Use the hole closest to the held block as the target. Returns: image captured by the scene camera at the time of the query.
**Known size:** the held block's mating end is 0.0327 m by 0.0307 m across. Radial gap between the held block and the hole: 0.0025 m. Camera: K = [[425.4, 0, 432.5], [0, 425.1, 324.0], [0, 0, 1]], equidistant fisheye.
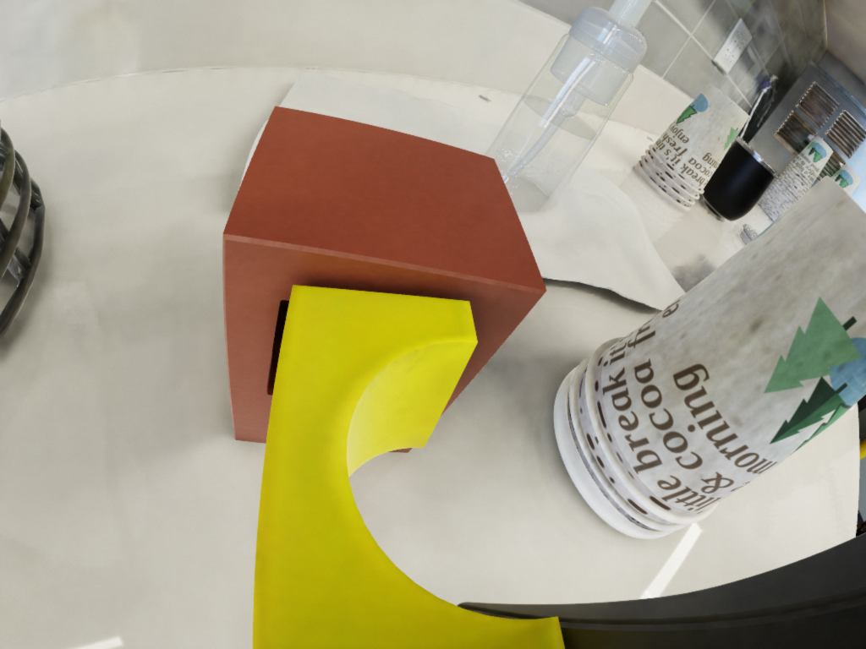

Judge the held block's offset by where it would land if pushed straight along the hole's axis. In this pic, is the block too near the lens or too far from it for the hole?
Too near
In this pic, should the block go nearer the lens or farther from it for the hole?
Farther
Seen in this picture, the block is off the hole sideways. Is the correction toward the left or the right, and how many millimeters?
Toward the left, 2 mm
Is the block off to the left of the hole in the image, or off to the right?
It's off to the right.
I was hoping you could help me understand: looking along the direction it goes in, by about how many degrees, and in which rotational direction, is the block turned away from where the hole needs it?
2° counterclockwise
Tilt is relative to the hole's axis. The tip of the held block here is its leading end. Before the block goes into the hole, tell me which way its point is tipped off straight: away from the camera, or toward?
Away
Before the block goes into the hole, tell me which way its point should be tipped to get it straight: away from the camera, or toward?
Toward
